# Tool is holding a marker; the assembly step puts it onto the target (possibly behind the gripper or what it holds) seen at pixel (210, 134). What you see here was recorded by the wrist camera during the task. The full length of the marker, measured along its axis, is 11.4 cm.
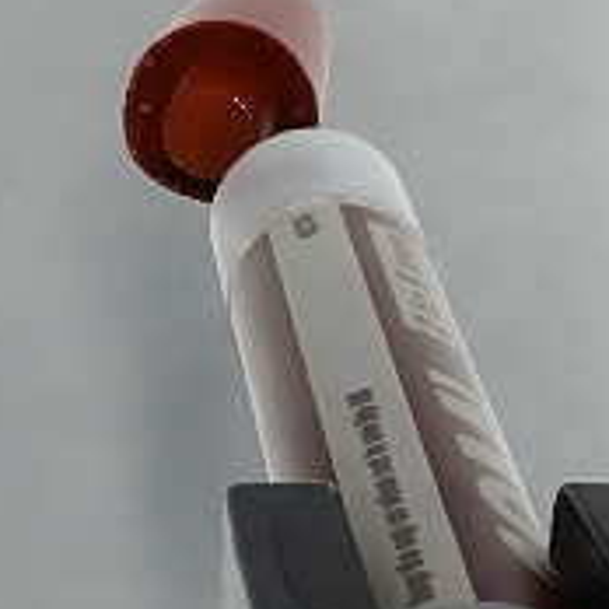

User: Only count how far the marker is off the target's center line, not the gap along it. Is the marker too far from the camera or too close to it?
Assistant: Too far from the camera, by 2.6 mm.
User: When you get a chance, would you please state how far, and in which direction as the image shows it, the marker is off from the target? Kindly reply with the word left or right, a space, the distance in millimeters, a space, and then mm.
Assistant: right 11.1 mm
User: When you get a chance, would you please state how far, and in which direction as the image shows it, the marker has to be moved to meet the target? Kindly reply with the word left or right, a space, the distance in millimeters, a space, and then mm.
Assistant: left 11.1 mm
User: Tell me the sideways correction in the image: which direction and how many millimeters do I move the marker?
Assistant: Left, 11.1 mm
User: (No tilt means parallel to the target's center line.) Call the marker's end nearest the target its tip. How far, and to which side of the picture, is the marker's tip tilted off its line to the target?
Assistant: 14° to the left
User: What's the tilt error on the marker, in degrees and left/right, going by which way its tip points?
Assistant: 14° left
